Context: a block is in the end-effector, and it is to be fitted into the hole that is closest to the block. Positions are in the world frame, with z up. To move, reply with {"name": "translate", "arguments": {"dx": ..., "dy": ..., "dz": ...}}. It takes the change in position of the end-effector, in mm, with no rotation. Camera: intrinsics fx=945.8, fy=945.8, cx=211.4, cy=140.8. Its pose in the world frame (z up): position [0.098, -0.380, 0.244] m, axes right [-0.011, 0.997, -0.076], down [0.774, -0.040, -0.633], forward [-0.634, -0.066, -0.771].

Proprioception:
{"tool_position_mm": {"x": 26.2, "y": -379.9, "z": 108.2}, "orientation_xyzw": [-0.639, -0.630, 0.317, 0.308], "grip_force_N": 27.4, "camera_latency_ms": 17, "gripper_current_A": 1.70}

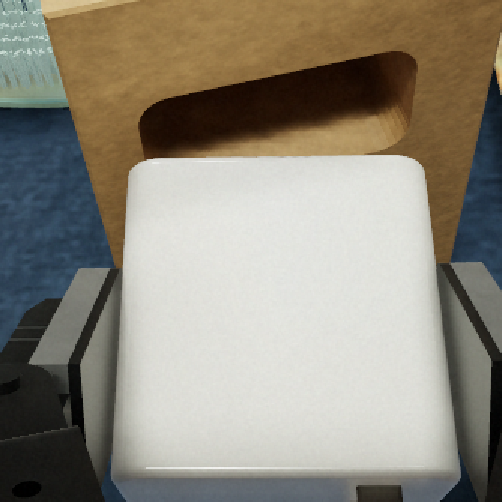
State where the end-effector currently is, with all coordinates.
{"x": 26.2, "y": -379.9, "z": 108.2}
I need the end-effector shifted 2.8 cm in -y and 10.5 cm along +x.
{"name": "translate", "arguments": {"dx": 105.0, "dy": -28.0, "dz": 0.0}}
